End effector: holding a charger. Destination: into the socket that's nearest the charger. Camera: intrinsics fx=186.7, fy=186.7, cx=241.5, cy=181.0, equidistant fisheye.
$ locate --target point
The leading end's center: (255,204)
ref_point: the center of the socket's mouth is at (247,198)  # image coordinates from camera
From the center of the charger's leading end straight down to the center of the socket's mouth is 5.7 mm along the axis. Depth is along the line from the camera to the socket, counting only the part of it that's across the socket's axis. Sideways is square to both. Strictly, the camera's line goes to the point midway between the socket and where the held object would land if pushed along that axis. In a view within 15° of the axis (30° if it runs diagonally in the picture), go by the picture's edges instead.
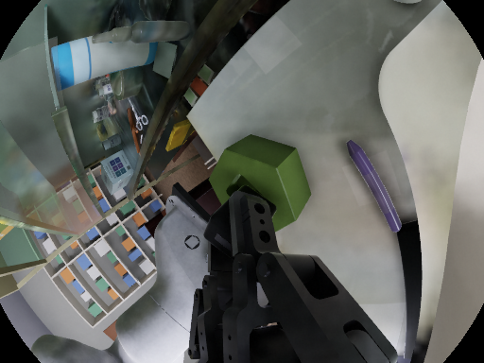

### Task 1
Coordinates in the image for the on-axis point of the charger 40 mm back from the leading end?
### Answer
(226,240)
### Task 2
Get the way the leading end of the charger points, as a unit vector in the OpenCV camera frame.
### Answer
[0.46, -0.42, 0.78]
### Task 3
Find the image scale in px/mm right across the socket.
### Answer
1.3
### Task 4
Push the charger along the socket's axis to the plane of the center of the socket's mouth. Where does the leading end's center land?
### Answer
(259,200)
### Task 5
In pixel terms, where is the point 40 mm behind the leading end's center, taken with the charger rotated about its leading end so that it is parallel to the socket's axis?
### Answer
(219,242)
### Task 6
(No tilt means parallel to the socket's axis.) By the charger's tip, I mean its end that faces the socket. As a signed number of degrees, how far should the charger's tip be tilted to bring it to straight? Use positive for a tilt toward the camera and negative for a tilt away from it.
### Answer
+10°
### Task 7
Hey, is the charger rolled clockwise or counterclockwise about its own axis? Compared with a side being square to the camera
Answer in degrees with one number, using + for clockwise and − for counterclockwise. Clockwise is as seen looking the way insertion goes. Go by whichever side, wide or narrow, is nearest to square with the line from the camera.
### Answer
-3
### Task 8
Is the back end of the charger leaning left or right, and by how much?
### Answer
Right, 3°
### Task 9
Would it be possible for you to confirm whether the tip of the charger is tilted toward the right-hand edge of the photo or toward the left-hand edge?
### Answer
It is tilted toward the left-hand edge.
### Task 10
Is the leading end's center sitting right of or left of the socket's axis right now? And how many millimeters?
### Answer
Right, 7.7 mm
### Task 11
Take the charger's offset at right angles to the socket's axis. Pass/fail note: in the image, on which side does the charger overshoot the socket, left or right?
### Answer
Right
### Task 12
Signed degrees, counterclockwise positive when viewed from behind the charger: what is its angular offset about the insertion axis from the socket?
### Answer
+10
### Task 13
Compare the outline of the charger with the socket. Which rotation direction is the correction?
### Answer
Clockwise
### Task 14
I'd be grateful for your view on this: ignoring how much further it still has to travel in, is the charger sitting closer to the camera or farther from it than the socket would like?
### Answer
closer
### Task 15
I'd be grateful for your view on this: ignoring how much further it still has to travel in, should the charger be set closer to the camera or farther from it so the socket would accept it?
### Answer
farther
